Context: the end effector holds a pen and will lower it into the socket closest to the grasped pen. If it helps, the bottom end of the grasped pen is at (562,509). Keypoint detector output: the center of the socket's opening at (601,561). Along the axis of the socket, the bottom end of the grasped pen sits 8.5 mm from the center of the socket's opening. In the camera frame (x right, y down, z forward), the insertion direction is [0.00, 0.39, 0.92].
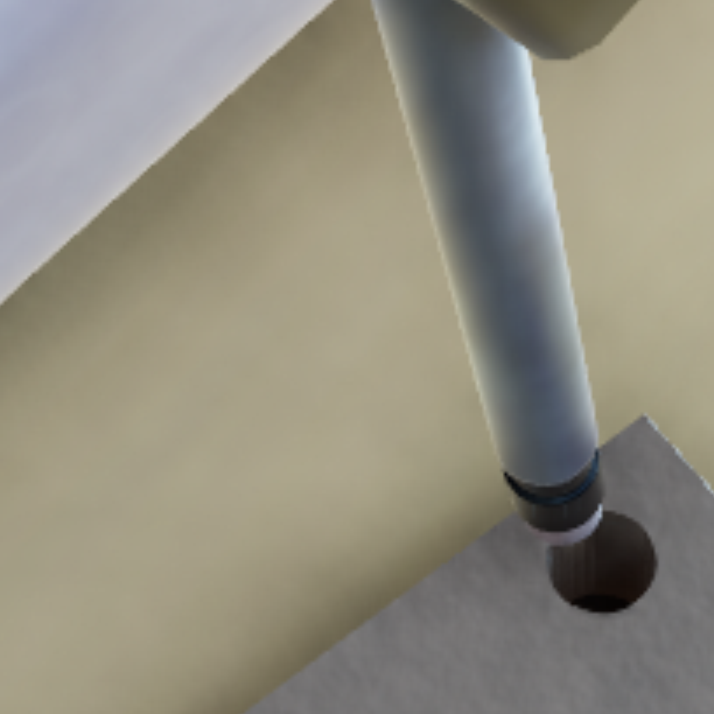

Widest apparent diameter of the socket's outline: 111 px
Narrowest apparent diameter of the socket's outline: 102 px
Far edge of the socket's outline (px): (601,509)
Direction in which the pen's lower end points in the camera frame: [0.07, 0.35, 0.93]
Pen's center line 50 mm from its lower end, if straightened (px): (559,235)
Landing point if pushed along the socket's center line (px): (562,546)

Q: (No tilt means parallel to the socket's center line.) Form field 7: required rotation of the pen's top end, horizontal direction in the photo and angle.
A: Right, 4°

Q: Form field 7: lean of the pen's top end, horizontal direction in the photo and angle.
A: Left, 4°

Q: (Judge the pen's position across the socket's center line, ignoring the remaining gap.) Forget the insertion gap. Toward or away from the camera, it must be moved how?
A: Toward the camera

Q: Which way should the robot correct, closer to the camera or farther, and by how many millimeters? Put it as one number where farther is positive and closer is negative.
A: -1.3 mm

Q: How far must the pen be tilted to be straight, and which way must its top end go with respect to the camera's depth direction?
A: 2 degrees, top end away from the camera

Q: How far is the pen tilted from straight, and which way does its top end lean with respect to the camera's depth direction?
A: 2 degrees, top end toward the camera
